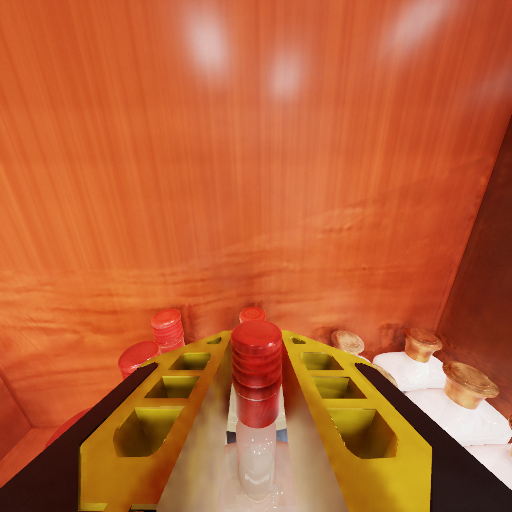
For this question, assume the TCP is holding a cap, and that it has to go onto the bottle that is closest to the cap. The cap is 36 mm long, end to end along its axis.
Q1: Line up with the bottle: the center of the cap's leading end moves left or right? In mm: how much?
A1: Left, 0.9 mm
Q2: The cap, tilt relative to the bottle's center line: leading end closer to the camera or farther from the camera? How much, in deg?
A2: Closer, 11 degrees
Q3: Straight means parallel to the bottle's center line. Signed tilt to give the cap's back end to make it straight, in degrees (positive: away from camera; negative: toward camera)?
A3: -11°
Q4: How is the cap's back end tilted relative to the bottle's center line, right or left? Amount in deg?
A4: Right, 1 degree
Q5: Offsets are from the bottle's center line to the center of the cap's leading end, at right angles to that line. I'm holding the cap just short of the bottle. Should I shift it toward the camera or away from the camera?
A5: I should shift it toward the camera.
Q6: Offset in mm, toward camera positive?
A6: -3.7 mm
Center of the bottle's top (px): (256, 428)
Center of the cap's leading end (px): (257, 405)
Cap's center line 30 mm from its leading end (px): (256, 344)
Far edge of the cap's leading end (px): (256, 386)
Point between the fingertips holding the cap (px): (256, 339)
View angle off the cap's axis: 43 degrees
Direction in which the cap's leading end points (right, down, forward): [0.01, 0.99, 0.12]
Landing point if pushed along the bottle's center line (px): (257, 418)
